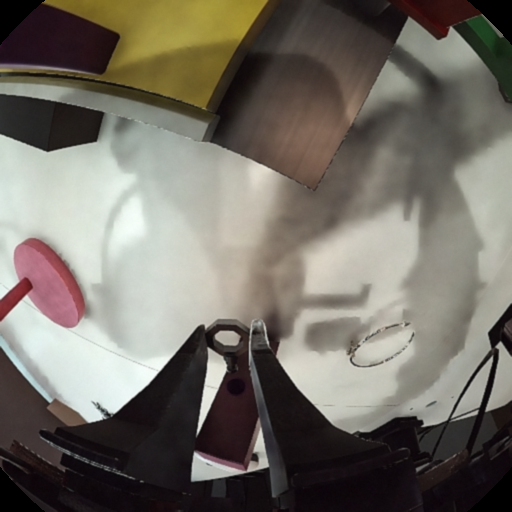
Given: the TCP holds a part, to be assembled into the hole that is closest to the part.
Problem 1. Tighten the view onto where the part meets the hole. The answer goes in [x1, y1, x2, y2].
[200, 310, 300, 410]
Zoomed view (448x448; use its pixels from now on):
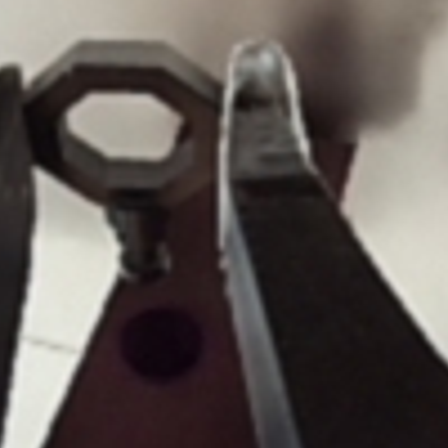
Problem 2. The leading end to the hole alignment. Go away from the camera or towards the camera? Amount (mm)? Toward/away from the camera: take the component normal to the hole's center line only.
7.4 mm towards
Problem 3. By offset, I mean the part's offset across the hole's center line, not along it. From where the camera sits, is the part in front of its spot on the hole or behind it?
behind
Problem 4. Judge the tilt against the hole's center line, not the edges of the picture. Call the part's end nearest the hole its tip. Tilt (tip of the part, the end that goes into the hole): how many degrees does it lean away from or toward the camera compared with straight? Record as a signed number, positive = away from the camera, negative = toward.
-6°
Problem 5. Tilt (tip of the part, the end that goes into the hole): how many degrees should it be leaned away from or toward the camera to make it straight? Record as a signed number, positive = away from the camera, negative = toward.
6°
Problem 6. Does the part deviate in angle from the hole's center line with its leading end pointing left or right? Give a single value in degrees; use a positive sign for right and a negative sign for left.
-2
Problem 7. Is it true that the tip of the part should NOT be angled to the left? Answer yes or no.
yes
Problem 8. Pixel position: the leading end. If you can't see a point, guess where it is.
[145, 277]
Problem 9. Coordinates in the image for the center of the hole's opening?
[161, 342]
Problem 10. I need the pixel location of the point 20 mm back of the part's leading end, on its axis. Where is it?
[132, 166]
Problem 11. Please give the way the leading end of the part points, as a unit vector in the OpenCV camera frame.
[0.01, 0.92, 0.39]
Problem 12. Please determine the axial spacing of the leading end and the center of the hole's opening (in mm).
4.1
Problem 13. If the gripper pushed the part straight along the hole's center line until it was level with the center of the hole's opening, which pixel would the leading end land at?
[149, 293]
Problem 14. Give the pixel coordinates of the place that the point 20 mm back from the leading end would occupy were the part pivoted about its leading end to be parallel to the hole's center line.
[128, 182]
